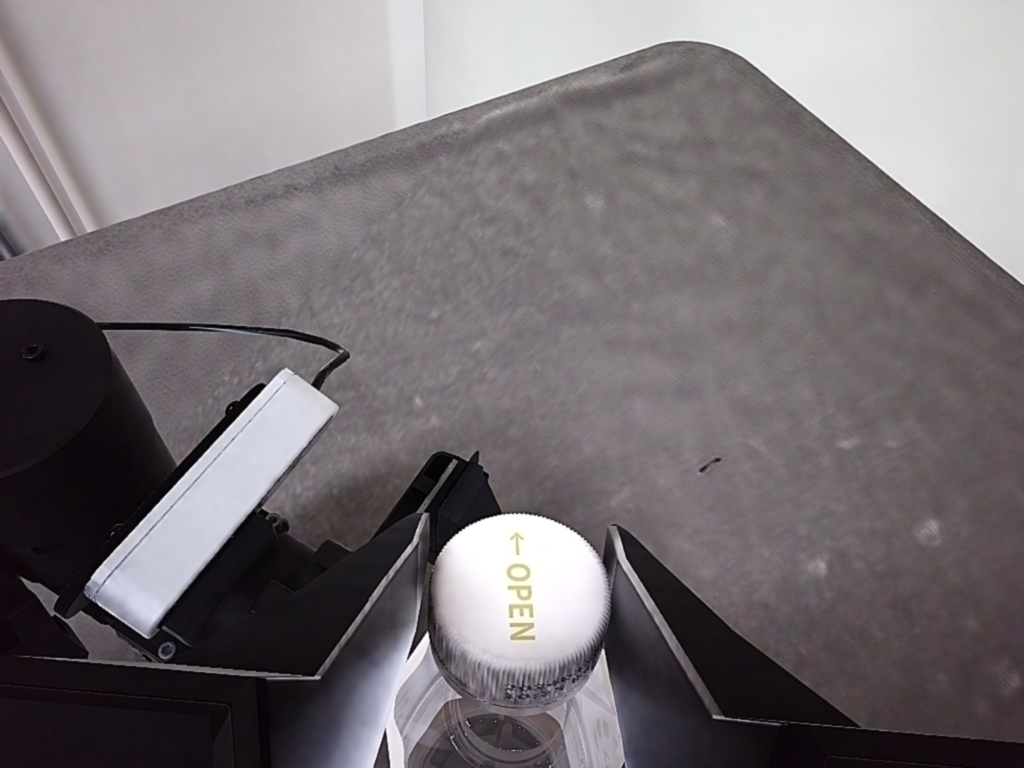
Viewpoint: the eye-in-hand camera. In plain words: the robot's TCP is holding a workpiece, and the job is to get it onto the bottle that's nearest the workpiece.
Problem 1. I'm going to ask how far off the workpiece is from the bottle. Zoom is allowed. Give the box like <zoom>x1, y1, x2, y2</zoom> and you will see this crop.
<zoom>330, 378, 720, 768</zoom>
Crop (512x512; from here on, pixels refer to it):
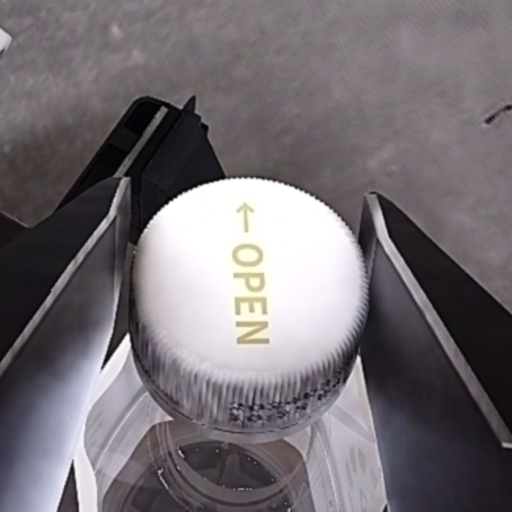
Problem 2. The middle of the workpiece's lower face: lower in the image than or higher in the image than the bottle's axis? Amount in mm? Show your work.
Bottom at [242, 333], bottle at [243, 405]
Gap along the axis ≈ 31.9 mm
Pushed straight on, it lands at [232, 390]
Its miss has a component of 14.7 px up in the image
Scale that way ≈ 6.57 px/mm
Offset = 14.7 / 6.57 = 2.2 mm
Answer: 2.2 mm higher
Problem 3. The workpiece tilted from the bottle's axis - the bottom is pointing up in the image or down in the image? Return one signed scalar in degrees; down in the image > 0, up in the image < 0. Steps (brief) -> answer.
Bottom at [242, 333]
10 mm back along its center line: [248, 292]
If it were straight, that would be at [247, 310]
The difference has a component of 18.6 px up in the image
At about 7.88 px/mm, that's 18.6 / 7.88 = 2.4 mm
Its back end leans asin(2.4 / 10) = 14° that way, so its bottom points down in the image
Answer: 14
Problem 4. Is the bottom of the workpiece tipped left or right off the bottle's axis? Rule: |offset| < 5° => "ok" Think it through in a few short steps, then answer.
Bottom at [242, 333]
10 mm back along its center line: [248, 292]
If it were straight, that would be at [247, 310]
The difference has a component of 1.5 px right
At about 7.92 px/mm, that's 1.5 / 7.92 = 0.2 mm
Its back end leans asin(0.2 / 10) = 1° that way, so its bottom points left
Answer: ok
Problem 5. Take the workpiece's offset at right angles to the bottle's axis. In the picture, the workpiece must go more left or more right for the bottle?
More right
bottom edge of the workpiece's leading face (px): [245, 445]
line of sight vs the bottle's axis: 13°
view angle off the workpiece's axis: 30°
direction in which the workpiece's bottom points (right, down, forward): [-0.07, 0.74, 0.67]
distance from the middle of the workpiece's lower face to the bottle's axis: 2.9 mm
